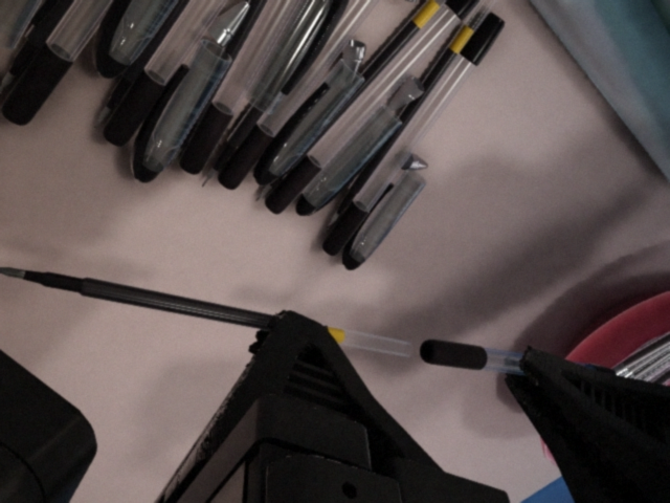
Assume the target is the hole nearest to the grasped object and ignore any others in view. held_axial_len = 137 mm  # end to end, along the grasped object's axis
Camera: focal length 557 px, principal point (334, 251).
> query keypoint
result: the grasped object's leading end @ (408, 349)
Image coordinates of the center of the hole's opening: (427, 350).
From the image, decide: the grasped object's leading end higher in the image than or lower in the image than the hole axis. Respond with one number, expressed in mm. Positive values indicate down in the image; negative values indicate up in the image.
0.7

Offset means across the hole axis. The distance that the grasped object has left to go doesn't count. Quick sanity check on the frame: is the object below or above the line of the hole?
Below

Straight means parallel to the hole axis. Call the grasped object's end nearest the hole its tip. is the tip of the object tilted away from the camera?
yes

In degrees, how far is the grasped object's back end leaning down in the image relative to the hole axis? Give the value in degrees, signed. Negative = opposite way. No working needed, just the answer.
-1.1

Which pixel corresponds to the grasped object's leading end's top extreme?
(409, 342)

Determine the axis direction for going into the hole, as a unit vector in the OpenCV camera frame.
[0.84, 0.22, 0.50]

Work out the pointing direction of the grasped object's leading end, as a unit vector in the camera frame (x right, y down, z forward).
[0.81, 0.24, 0.54]

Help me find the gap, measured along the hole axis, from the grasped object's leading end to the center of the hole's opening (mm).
8.7 mm

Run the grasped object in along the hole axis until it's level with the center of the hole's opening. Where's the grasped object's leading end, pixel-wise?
(426, 352)

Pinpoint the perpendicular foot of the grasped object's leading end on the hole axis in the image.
(409, 347)
